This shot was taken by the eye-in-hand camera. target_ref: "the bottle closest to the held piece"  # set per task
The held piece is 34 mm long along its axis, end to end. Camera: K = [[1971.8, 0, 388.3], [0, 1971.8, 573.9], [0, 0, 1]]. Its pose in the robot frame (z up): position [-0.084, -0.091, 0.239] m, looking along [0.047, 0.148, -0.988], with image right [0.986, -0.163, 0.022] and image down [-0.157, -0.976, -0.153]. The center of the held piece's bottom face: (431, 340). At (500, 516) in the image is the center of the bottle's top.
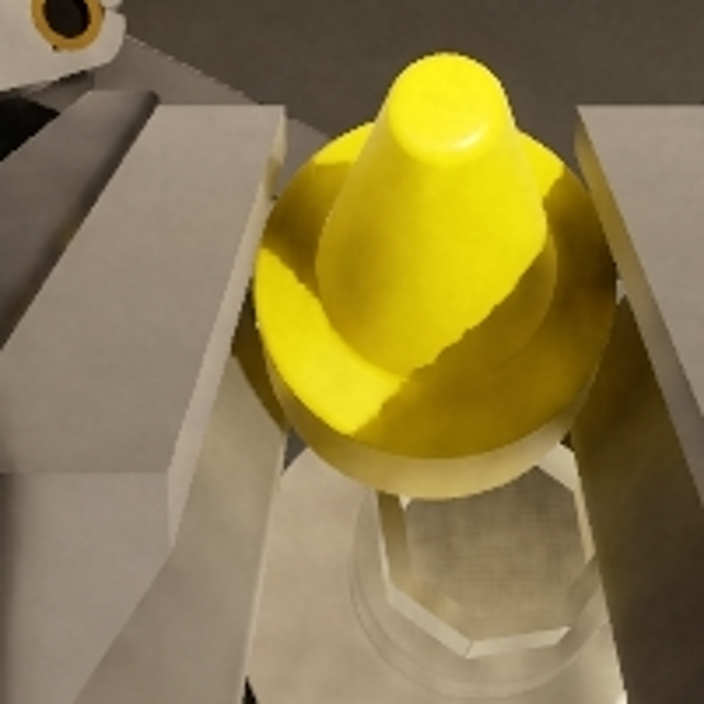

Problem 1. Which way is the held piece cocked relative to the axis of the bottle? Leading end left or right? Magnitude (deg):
Right, 1°
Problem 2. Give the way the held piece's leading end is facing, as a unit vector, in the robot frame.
[0.02, -0.04, -1.00]
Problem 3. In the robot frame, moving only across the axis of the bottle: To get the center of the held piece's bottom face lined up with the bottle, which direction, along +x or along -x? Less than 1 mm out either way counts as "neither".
+x
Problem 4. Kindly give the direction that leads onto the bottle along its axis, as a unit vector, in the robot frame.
[0.00, 0.00, -1.00]
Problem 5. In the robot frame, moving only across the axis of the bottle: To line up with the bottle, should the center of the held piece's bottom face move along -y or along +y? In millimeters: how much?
-y, 11 mm
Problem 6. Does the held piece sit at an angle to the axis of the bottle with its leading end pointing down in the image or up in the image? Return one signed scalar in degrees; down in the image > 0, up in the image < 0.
2
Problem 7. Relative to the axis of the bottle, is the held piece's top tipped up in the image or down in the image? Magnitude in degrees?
Up, 2°
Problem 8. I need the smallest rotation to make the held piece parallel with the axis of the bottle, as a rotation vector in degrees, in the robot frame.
[2, 1, 0]
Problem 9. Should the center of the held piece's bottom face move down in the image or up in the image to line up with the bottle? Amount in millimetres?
Down, 10 mm
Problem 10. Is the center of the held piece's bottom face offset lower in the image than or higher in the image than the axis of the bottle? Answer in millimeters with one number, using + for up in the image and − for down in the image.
10
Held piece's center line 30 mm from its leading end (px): (444, 140)
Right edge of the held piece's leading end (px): (597, 340)
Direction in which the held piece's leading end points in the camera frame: [0.00, 0.19, 0.98]
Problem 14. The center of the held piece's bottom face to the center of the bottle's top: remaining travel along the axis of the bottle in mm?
Can't tell exactly from nearly end-on: probably 0 to 8 mm. A look from the side would help.
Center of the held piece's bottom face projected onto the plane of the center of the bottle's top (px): (430, 347)
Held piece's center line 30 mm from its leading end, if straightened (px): (460, 161)
